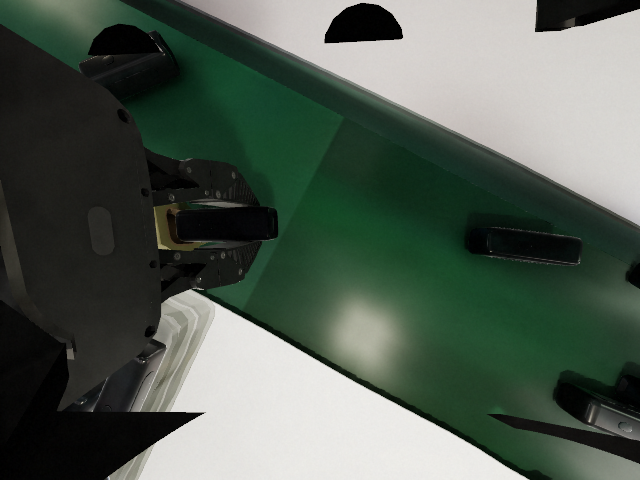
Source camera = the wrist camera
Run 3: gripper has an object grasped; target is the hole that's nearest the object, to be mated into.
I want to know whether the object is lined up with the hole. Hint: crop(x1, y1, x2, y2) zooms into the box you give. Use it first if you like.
crop(120, 170, 290, 340)
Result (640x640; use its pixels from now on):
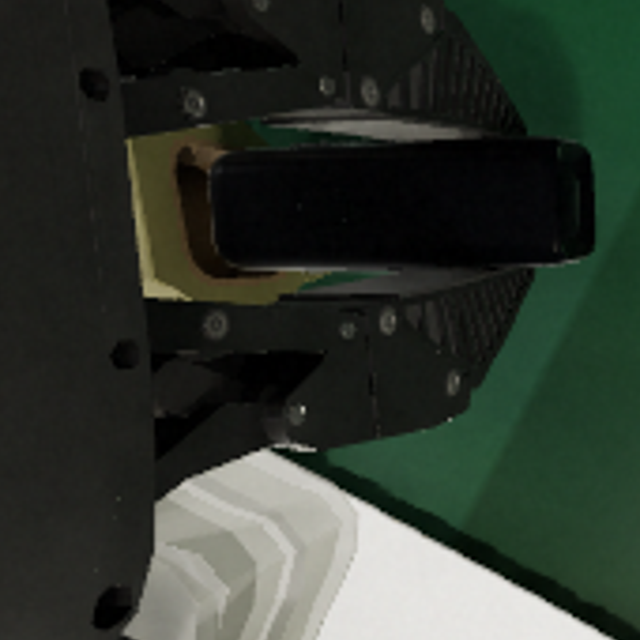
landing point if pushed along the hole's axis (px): (234,213)

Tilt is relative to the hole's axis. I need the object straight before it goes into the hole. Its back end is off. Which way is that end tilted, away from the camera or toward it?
Toward the camera.

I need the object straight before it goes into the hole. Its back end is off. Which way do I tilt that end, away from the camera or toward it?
Away from the camera.
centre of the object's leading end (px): (251,210)
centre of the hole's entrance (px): (234,214)

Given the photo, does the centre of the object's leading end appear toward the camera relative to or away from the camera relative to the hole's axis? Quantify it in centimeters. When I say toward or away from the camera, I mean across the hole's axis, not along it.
0.01 cm away
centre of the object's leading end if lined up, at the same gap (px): (251,210)

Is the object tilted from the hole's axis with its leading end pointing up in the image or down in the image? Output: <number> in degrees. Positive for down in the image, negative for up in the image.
-7
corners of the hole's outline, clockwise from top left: (169,139), (267,159), (288,276), (194,279)
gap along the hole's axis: 0.50 cm
